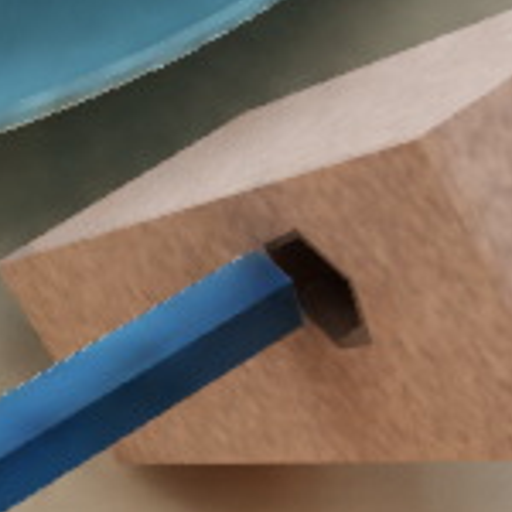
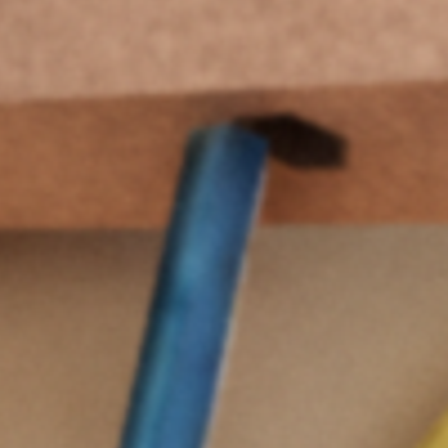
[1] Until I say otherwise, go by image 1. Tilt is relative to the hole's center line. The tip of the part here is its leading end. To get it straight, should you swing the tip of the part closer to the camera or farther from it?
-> closer

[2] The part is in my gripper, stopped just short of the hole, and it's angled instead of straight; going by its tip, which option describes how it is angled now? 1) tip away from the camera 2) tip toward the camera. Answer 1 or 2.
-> 1

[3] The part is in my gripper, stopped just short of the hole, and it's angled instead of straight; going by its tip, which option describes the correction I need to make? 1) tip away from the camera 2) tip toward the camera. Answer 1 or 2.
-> 2

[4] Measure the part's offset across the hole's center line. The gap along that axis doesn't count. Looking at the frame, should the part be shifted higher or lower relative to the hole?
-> Lower

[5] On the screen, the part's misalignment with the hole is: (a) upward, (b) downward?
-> (a) upward

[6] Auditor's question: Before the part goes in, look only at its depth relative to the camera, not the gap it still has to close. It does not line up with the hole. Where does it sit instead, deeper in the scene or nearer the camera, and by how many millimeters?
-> Deeper in the scene, 5 mm

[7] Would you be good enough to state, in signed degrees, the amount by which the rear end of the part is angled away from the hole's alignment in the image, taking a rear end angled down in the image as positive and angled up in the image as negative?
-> -2°
